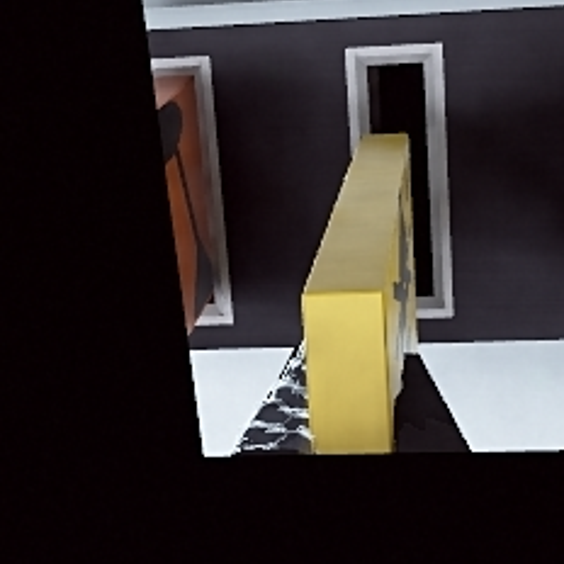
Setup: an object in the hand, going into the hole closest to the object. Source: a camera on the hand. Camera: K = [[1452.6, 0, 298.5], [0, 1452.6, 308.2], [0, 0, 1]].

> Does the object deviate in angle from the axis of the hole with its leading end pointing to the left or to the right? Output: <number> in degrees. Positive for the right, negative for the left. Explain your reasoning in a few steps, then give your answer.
Leading end at [389, 248]
50 mm back along its center line: [374, 344]
If it were straight, that would be at [364, 365]
The difference has a component of 9.8 px to the right
At about 8.74 px/mm, that's 9.8 / 8.74 = 1.1 mm
Its rear end leans asin(1.1 / 50) = 1° that way, so its leading end points to the left
Answer: -1
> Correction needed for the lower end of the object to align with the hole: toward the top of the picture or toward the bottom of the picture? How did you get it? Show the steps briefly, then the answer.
Leading end at [389, 248], hole at [400, 186]
Gap along the axis ≈ 4.8 mm
Pushed straight in, it lands at [391, 240]
Its miss has a component of 54.3 px toward the bottom of the picture
Scale that way ≈ 6.51 px/mm
Offset = 54.3 / 6.51 = 8.3 mm
Answer: up
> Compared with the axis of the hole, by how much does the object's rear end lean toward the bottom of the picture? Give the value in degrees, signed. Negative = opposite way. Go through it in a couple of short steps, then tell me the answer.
Leading end at [389, 248]
50 mm back along its center line: [374, 344]
If it were straight, that would be at [364, 365]
The difference has a component of 21.4 px toward the top of the picture
At about 8.23 px/mm, that's 21.4 / 8.23 = 2.6 mm
Its rear end leans asin(2.6 / 50) = 3° that way, so its leading end points toward the bottom of the picture
Answer: -3
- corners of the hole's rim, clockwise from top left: [357, 60], [429, 56], [441, 305], [373, 308]
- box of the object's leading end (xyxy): [359, 132, 417, 359]
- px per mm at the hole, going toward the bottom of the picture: 6.6
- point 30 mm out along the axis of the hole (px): [388, 239]
